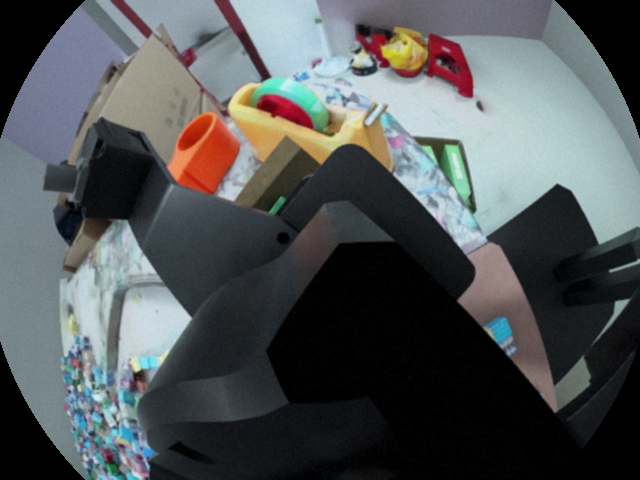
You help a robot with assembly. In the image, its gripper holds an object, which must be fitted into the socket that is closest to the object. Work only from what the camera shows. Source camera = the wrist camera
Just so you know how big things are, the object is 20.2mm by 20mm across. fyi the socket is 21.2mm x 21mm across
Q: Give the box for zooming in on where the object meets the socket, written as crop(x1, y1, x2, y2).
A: crop(220, 150, 320, 250)
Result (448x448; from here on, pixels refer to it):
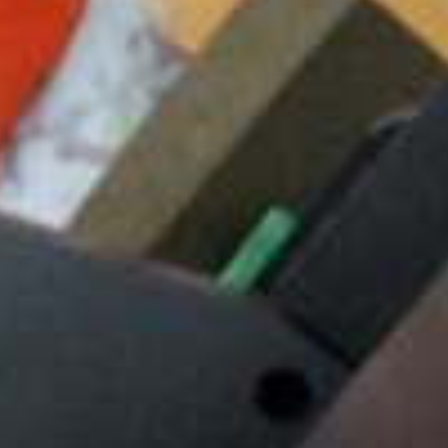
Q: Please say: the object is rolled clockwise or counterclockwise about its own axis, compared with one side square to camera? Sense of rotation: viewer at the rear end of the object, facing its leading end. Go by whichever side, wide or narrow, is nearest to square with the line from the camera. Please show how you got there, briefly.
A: Across its leading end, its midline runs from (234, 309) to (304, 217)
Square to the camera, that would run from (227, 305) to (310, 222)
So it's rolled about 15° counterclockwise
Final answer: Counterclockwise
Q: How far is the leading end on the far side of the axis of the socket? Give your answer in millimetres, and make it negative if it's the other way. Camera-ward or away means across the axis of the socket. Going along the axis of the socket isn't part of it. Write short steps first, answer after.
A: Leading end at (268, 263), socket at (267, 262)
Gap along the axis ≈ 2.9 mm
Pushed straight in, it lands at (259, 253)
Its miss has a component of 11.9 px to the near side
Scale that way ≈ 3.25 px/mm
Offset = 11.9 / 3.25 = 3.7 mm
Final answer: -3.7
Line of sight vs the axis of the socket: 56°
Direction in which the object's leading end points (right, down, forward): [-0.68, -0.66, 0.32]
